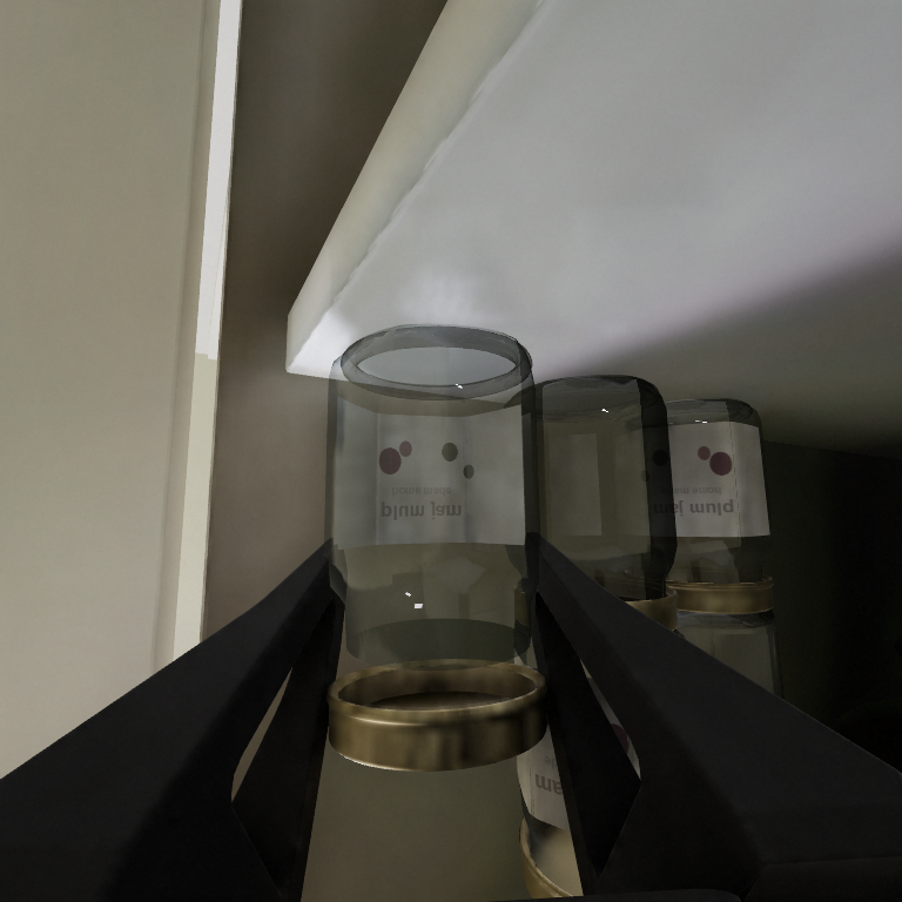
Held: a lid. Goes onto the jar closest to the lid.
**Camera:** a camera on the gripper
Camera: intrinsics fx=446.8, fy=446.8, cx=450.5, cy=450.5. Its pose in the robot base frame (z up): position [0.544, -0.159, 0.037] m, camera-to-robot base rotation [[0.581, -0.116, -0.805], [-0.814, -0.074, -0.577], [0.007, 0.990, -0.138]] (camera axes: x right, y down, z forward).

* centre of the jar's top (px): (438, 639)
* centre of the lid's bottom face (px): (437, 679)
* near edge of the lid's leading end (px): (437, 711)
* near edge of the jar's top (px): (439, 671)
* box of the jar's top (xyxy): [346, 618, 530, 671]
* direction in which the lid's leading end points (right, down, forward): [-0.03, -0.97, 0.26]
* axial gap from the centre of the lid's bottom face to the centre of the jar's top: 8 mm
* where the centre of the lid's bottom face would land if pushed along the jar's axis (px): (437, 640)
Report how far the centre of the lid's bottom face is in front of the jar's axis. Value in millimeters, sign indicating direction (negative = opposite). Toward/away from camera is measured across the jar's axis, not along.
1
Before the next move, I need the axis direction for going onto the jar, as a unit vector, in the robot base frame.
[0.00, 0.00, -1.00]
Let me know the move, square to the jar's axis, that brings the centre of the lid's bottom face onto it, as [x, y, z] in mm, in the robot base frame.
[-0.3, -0.5, 0.0]
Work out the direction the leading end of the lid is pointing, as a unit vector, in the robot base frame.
[-0.12, -0.05, -0.99]
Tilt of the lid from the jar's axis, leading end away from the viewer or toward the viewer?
away
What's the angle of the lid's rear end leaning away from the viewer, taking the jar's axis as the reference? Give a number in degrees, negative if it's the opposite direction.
-7.2
